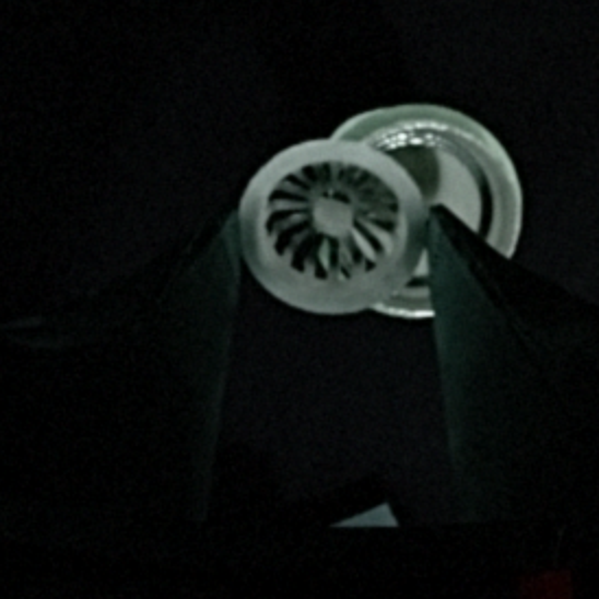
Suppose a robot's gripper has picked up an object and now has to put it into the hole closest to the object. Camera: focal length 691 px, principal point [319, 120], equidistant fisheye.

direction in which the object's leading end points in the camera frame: [0.05, -0.27, 0.96]
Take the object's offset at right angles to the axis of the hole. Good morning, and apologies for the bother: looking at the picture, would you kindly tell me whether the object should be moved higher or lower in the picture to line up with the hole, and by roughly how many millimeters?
Lower, by 5.5 mm
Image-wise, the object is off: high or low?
High
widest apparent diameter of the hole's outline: 186 px
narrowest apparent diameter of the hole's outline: 179 px
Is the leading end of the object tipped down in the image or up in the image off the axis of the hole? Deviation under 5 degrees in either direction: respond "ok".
up
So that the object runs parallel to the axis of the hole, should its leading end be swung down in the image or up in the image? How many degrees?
down, 16 degrees
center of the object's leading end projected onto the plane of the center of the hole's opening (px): [334, 200]
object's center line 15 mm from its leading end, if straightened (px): [334, 211]
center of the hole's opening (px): [424, 221]
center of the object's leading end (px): [334, 203]
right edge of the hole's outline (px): [515, 219]
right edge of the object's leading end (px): [397, 203]
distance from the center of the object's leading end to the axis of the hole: 23.8 mm
